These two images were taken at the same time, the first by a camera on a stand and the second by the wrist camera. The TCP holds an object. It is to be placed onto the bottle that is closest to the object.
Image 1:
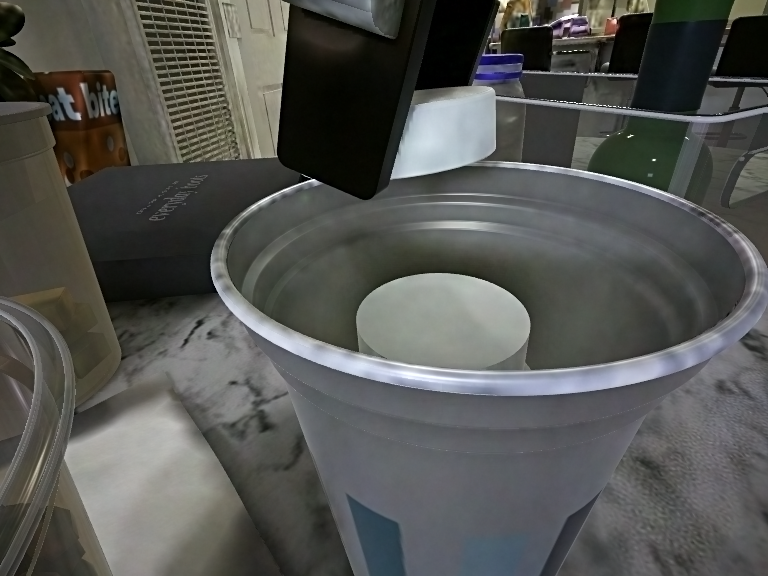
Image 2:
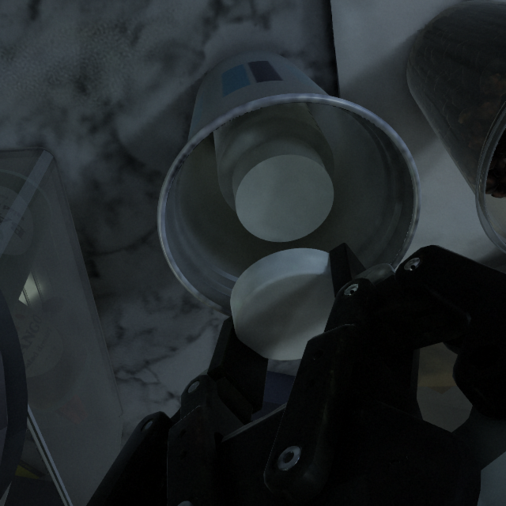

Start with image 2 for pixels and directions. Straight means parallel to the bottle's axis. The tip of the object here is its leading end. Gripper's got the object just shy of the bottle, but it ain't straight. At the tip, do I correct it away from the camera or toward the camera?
Away
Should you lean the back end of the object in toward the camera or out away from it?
toward
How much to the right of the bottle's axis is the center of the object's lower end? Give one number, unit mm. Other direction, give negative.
-7.6
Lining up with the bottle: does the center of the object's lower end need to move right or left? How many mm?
7.6 mm right
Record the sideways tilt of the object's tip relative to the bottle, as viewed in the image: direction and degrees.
Left, 2°
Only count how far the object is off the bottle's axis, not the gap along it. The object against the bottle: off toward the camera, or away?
away
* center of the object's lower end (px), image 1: (395,157)
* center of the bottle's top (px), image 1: (441,313)
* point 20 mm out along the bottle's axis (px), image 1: (443,235)
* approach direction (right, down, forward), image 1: [0.05, 0.86, 0.50]
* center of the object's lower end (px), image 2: (291,295)
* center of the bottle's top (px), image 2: (284,201)
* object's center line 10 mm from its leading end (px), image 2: (296,314)
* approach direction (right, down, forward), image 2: [-0.11, -0.59, 0.80]
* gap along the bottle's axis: 32.2 mm
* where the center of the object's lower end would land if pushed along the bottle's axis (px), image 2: (278,246)
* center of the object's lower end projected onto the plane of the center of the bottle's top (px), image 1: (399,273)
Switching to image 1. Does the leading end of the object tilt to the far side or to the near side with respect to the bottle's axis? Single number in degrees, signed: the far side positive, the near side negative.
-2
